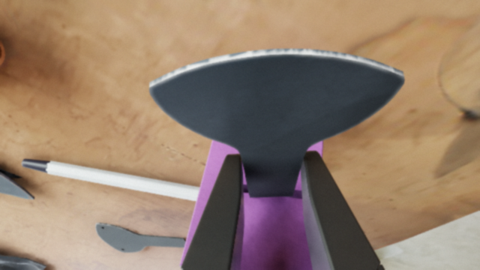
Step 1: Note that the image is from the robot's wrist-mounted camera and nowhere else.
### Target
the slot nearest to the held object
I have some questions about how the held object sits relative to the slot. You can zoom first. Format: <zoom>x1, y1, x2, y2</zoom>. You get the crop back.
<zoom>140, 20, 370, 250</zoom>
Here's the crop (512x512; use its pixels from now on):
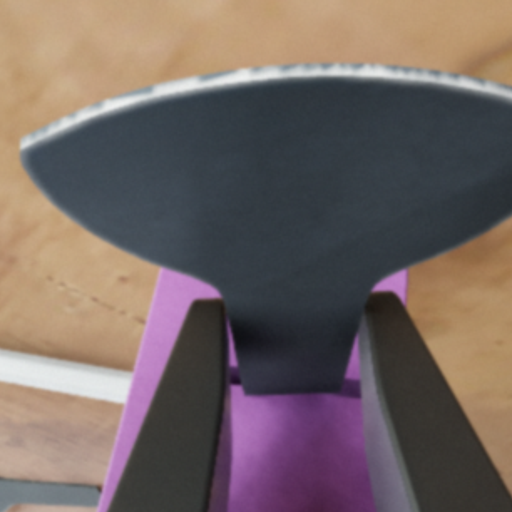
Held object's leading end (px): (291, 390)
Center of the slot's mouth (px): (294, 382)
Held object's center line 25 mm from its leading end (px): (294, 321)
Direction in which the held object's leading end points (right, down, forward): [0.05, 0.46, 0.89]
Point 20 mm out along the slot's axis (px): (294, 299)

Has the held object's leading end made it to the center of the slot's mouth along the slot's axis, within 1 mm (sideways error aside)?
Yes
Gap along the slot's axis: 0.2 mm
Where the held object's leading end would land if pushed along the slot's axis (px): (291, 391)

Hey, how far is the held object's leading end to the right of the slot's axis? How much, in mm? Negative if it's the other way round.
-0.4

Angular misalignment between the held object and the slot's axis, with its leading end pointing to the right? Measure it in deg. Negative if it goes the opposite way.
-1

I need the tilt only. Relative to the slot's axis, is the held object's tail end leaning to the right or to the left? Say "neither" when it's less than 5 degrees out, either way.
neither

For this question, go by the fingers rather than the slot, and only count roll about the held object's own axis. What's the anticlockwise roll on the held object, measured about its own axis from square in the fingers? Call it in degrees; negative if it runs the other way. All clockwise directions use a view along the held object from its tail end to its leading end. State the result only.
0

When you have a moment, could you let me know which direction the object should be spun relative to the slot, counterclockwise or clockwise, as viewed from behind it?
Clockwise

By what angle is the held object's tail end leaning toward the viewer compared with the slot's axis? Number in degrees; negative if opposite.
12

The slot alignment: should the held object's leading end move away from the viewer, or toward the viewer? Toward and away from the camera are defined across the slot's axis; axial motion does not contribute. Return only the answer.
Away

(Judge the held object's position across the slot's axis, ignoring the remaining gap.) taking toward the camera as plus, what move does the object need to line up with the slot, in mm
-1.5 mm
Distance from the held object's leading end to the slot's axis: 1.6 mm
